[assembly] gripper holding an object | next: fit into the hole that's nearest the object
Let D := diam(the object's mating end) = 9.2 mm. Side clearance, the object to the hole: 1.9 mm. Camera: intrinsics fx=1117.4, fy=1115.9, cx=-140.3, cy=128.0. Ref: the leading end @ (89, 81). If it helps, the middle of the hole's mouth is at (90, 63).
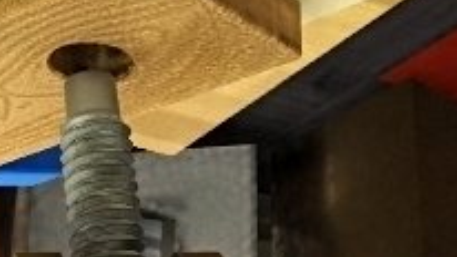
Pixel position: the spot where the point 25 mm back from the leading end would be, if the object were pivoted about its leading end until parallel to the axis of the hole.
(80, 225)
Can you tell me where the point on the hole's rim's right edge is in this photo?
(131, 66)
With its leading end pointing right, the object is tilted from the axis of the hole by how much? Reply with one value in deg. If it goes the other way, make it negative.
-8
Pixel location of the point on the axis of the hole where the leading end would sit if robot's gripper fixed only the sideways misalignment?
(88, 83)
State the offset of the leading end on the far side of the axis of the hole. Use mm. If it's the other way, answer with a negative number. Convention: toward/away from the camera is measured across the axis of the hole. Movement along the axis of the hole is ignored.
-0.8
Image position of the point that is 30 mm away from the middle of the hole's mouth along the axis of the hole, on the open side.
(79, 235)
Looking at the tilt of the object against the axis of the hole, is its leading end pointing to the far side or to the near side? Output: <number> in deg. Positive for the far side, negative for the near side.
1
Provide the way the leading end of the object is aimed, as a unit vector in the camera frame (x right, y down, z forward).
[0.00, -0.89, 0.46]
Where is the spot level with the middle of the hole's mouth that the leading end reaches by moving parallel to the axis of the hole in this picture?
(90, 61)
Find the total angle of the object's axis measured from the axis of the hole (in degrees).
9 degrees
